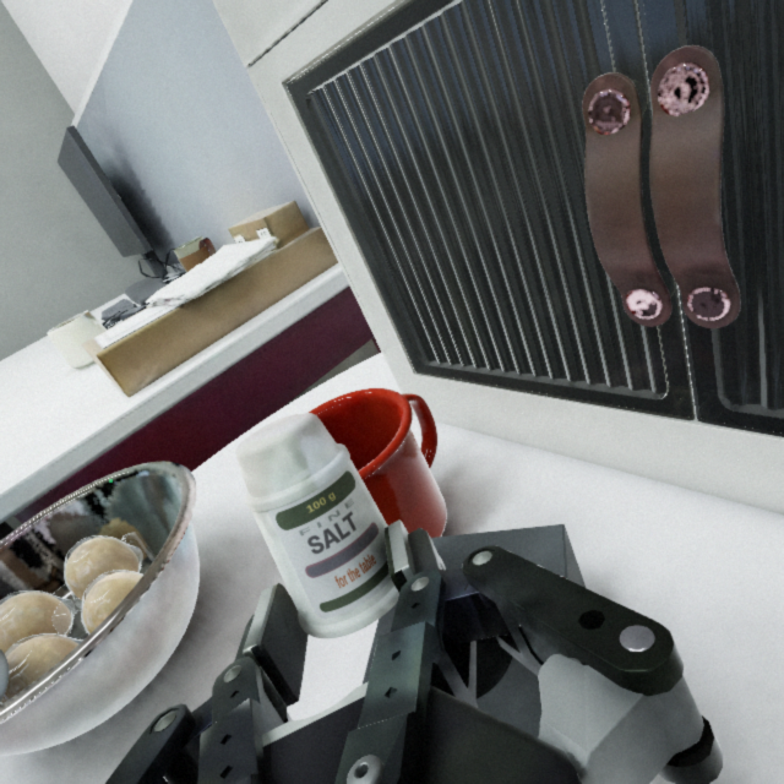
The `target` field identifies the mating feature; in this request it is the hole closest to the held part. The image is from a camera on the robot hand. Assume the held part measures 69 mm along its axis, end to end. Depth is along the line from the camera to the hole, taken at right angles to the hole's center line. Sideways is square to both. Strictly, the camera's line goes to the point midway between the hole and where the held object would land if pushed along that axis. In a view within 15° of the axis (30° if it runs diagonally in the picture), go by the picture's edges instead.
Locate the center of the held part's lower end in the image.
(357, 592)
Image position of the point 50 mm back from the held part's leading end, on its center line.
(296, 474)
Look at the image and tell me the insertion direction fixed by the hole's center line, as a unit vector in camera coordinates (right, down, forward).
[0.39, 0.79, 0.47]
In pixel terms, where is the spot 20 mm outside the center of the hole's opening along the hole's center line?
(438, 610)
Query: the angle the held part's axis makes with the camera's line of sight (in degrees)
60°
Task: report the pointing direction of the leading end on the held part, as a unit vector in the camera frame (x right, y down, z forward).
[0.41, 0.89, 0.21]
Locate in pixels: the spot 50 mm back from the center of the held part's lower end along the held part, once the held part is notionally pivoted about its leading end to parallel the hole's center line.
(290, 496)
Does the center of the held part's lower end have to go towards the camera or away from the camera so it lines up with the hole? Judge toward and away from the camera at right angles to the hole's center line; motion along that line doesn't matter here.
towards
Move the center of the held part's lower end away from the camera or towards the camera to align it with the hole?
towards
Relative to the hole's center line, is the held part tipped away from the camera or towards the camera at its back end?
away
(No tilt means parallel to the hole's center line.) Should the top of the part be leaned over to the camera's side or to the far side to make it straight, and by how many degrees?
To the camera's side, 15 degrees.
